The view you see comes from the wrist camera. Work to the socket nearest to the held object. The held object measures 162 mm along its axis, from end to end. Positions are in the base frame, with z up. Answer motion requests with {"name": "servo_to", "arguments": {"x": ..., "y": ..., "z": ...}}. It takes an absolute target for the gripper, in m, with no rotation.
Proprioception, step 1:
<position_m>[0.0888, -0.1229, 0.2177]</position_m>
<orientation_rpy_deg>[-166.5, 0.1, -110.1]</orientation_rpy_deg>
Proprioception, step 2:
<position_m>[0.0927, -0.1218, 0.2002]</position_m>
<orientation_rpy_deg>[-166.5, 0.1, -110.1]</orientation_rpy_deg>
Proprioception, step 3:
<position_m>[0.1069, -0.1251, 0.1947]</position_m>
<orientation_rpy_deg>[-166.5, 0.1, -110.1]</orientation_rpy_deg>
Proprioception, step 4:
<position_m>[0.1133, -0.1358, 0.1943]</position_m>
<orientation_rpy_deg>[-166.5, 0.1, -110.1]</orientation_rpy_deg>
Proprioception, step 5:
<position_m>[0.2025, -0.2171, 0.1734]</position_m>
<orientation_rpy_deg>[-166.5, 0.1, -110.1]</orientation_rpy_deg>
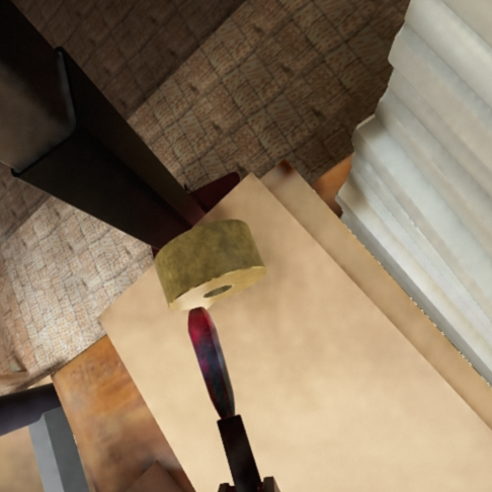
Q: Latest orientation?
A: [-166.5, 0.1, -110.1]
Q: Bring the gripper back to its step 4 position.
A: {"name": "servo_to", "arguments": {"x": 0.1133, "y": -0.1358, "z": 0.1943}}
